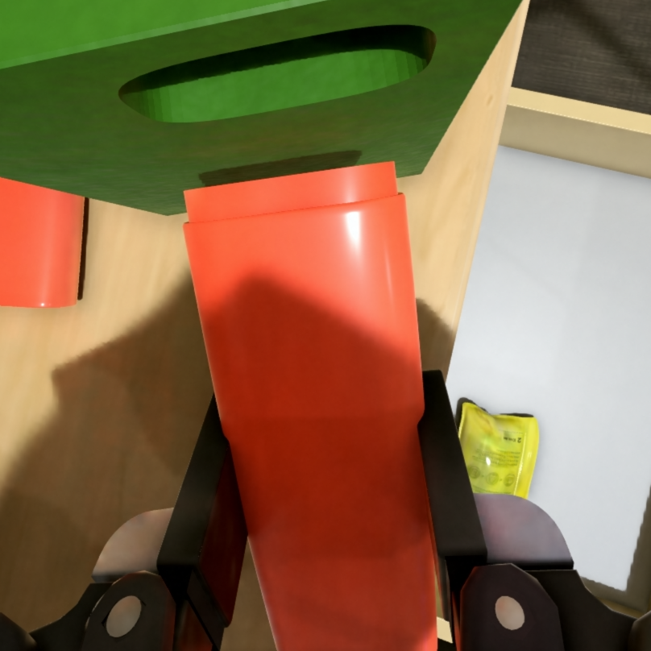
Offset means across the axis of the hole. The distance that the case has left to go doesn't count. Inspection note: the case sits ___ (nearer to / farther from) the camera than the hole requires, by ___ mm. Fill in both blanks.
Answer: Farther from, 23.3 mm
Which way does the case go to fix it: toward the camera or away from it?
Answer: Toward the camera, 23.3 mm.
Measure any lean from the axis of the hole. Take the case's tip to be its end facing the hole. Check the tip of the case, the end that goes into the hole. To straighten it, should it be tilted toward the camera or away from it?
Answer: Away from it
